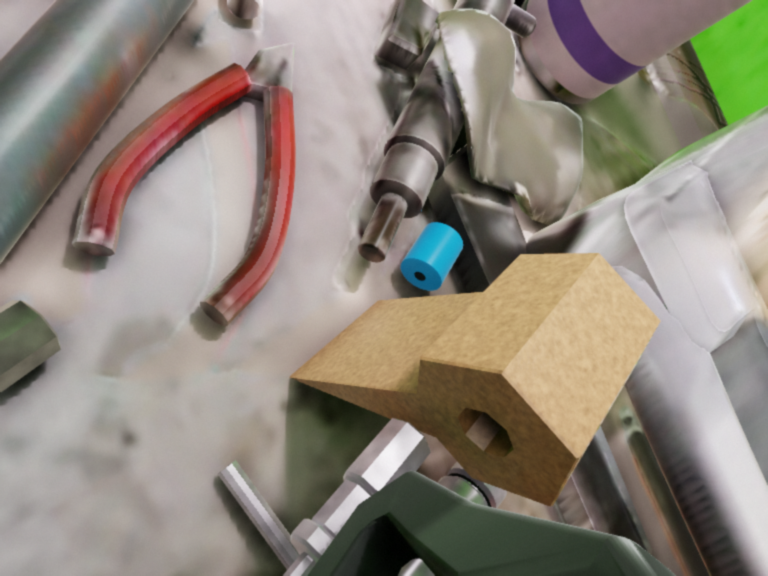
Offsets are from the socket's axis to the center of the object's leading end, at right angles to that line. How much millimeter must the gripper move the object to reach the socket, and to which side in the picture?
11.7 mm to the right
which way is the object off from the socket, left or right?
left
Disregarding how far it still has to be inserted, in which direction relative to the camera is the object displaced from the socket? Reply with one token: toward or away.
away
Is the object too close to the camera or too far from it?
Too far
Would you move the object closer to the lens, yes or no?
Yes
